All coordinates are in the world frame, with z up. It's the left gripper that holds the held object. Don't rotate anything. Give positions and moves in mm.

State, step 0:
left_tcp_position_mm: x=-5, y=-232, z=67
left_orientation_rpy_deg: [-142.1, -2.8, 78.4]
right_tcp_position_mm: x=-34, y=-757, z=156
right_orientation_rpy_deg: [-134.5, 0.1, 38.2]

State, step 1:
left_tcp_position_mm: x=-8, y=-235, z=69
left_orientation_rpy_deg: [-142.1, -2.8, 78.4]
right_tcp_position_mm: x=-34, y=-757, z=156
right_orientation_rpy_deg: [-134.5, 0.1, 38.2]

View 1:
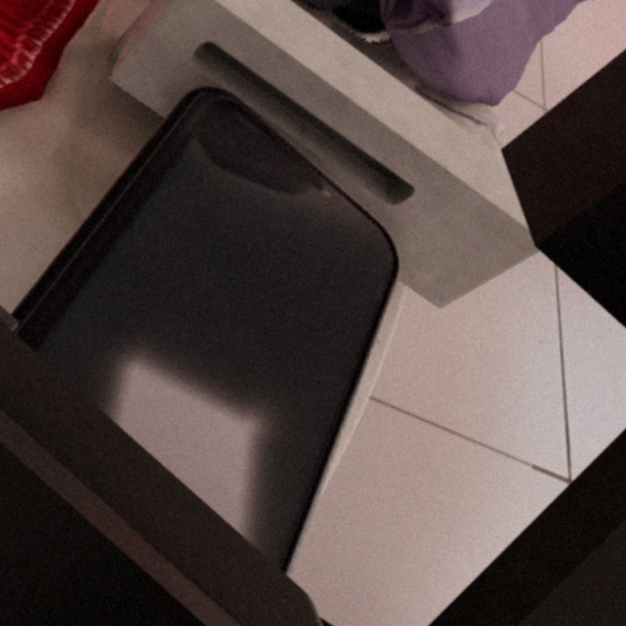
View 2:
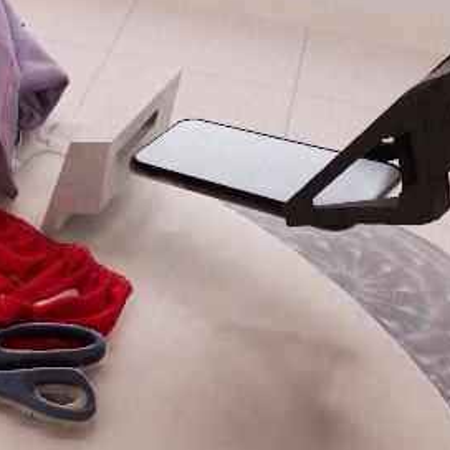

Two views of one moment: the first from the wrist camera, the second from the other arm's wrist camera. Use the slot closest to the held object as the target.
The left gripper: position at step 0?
x=-5, y=-232, z=67
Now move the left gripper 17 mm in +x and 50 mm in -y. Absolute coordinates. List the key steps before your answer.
Now at x=-8, y=-235, z=69
Move by x=17, y=-50, z=0
x: -8 + 17 = 9
y: -235 - 50 = -285
z: 69 + 0 = 69
Final answer: x=9, y=-285, z=69
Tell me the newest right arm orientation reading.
[-134.5, 0.1, 38.2]
